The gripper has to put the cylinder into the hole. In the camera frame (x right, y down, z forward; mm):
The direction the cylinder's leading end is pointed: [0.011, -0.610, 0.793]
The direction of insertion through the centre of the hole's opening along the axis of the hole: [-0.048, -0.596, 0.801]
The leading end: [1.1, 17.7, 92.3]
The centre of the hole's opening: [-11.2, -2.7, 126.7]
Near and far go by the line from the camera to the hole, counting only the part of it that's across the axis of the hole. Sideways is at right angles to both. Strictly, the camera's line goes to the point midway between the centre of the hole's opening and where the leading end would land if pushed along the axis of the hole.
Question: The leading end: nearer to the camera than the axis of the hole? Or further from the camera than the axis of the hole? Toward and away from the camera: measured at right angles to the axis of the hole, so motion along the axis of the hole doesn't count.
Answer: nearer
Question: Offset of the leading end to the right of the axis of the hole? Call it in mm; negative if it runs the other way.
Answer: 10
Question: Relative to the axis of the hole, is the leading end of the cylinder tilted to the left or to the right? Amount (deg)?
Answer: right, 3.3°
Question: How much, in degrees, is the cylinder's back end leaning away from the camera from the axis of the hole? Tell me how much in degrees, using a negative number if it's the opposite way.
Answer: 1.0
